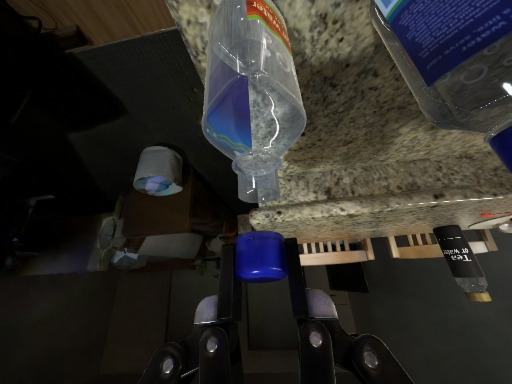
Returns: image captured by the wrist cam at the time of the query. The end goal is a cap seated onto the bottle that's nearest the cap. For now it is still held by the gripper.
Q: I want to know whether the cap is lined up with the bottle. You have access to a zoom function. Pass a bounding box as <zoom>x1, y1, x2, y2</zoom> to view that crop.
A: <zoom>170, 160, 330, 320</zoom>
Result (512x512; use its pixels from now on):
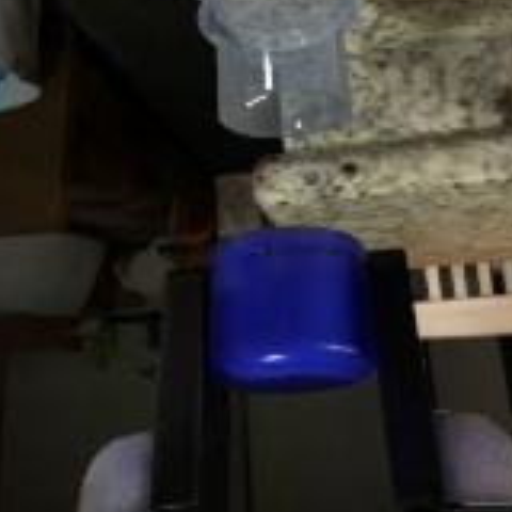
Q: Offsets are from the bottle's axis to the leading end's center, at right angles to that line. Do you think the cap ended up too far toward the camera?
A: No
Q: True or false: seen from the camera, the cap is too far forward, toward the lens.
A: False
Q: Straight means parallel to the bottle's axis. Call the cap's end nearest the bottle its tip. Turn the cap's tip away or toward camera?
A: toward
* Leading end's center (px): (287, 256)
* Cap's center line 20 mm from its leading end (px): (293, 367)
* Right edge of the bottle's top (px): (353, 110)
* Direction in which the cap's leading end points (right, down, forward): [-0.04, -0.81, 0.58]
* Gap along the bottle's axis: 24.0 mm
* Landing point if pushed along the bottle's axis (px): (279, 140)
